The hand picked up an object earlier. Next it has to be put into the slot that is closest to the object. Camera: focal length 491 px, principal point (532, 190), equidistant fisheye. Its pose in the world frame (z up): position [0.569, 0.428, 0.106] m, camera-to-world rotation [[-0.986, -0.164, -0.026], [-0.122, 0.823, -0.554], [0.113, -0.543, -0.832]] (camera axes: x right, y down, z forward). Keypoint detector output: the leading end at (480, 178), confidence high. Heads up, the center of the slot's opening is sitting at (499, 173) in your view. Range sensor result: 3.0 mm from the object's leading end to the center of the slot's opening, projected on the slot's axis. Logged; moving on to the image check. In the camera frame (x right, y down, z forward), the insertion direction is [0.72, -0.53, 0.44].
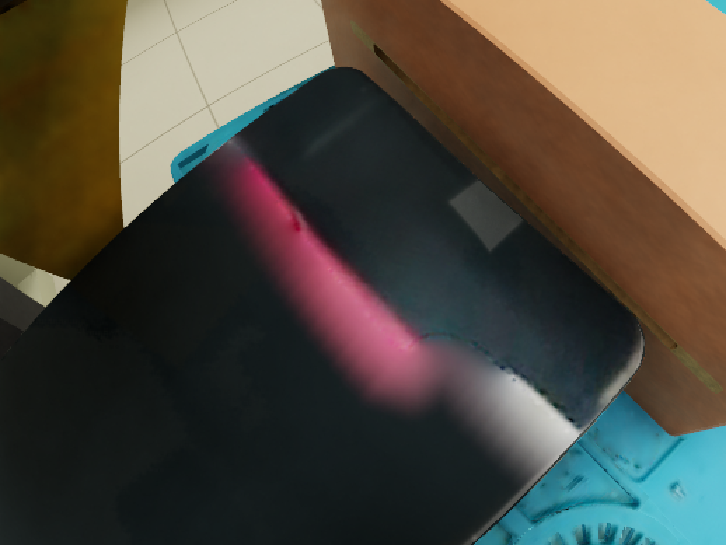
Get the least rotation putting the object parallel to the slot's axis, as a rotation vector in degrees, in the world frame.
[3, -2, -4]

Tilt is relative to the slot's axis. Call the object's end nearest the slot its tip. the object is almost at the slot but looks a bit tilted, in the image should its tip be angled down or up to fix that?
its tip should be angled down.

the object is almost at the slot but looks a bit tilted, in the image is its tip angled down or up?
its tip is angled up.

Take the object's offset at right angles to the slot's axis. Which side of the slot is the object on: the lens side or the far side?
the far side

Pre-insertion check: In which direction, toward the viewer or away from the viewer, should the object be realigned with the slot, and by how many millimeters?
Toward the viewer, 1.0 mm

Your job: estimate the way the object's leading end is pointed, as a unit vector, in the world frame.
[-0.58, -0.81, 0.07]

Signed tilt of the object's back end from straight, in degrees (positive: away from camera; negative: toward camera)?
+2°

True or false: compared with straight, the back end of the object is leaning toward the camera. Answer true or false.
false
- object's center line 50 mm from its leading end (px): (251, 376)
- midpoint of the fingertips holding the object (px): (179, 455)
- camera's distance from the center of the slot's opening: 8.4 cm
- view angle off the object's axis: 70°
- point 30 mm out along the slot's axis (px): (352, 275)
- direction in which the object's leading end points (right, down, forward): [0.68, -0.61, 0.41]
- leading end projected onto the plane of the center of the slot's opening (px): (493, 169)
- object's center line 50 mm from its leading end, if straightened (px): (230, 353)
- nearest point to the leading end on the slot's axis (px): (486, 182)
